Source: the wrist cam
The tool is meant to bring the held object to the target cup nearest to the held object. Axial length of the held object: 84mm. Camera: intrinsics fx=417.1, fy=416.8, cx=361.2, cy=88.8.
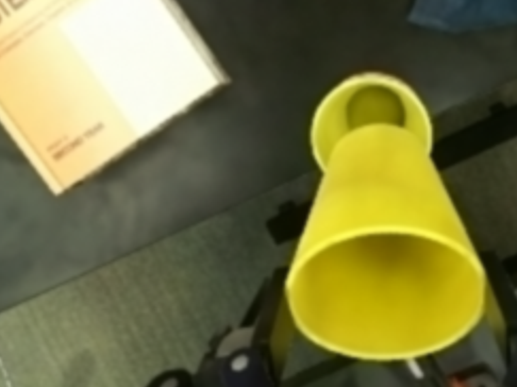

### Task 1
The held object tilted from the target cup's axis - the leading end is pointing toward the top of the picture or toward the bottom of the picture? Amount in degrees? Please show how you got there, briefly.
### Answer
Leading end at (379, 164)
50 mm back along its center line: (383, 233)
If it were straight, that would be at (376, 198)
The difference has a component of 37.9 px toward the bottom of the picture
At about 2.12 px/mm, that's 37.9 / 2.12 = 17.9 mm
Its rear end leans asin(17.9 / 50) = 21° that way, so its leading end points toward the top of the picture
So: 21° up
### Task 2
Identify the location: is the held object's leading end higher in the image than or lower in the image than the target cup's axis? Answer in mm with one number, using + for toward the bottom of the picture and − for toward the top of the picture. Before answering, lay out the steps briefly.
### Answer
Leading end at (379, 164), target cup at (371, 138)
Gap along the axis ≈ 37.1 mm
Pushed straight in, it lands at (380, 146)
Its miss has a component of 8.5 px toward the bottom of the picture
Scale that way ≈ 1.5 px/mm
Offset = 8.5 / 1.5 = 5.7 mm
So: 5.7
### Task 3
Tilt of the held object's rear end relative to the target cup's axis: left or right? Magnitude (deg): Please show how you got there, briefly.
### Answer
Leading end at (379, 164)
50 mm back along its center line: (383, 233)
If it were straight, that would be at (376, 198)
The difference has a component of 6.4 px right
At about 2.22 px/mm, that's 6.4 / 2.22 = 2.9 mm
Its rear end leans asin(2.9 / 50) = 3° that way, so its leading end points left
So: 3° right
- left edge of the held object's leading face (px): (329, 164)
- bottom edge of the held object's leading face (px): (378, 201)
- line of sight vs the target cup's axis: 14°
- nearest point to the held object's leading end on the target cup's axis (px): (368, 154)
